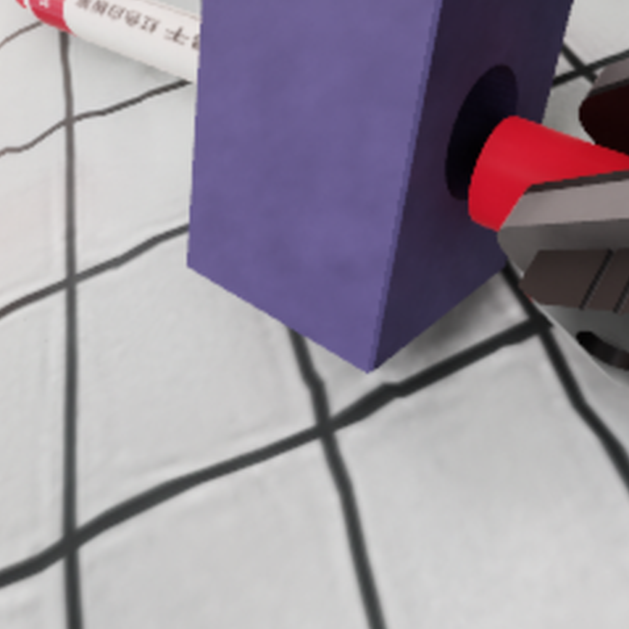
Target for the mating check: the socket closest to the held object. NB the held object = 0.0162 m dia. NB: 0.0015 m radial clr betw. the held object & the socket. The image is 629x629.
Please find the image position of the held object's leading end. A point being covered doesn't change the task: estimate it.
(496, 169)

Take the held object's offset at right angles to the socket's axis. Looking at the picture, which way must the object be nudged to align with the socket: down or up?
Up

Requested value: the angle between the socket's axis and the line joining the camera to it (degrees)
67 deg

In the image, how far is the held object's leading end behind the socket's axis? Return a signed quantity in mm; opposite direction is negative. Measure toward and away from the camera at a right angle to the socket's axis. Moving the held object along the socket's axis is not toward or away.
6

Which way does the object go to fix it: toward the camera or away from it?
Toward the camera, 6 mm.

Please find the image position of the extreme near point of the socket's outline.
(455, 121)

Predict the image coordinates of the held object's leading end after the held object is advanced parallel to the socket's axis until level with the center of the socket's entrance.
(488, 166)

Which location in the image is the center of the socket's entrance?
(484, 133)

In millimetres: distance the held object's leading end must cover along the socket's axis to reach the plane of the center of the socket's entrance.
1 mm
